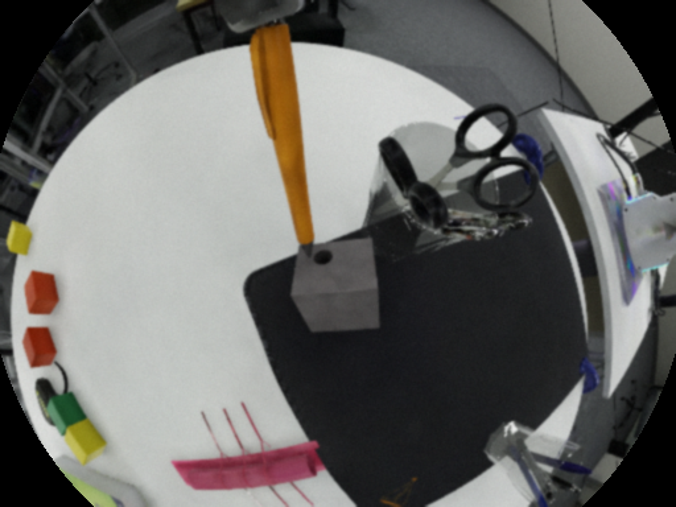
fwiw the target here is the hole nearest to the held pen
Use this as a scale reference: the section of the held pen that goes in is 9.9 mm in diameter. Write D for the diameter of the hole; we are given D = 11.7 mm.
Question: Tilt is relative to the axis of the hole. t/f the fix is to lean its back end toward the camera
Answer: false
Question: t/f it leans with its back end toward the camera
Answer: true
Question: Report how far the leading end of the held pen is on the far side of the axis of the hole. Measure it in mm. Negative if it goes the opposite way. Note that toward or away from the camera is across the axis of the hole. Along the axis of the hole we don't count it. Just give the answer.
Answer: +4.2
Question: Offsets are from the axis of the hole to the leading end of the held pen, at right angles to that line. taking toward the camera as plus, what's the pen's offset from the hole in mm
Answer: -4.2 mm
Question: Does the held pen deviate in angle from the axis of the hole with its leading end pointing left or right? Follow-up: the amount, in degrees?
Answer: 5 deg left
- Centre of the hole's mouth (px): [323, 257]
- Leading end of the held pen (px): [309, 256]
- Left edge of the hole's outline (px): [313, 260]
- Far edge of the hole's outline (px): [320, 250]
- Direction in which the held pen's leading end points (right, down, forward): [0.02, 0.58, 0.82]
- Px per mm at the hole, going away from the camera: 1.2
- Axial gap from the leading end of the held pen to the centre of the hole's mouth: 0.4 mm
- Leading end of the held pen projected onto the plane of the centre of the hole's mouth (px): [309, 256]
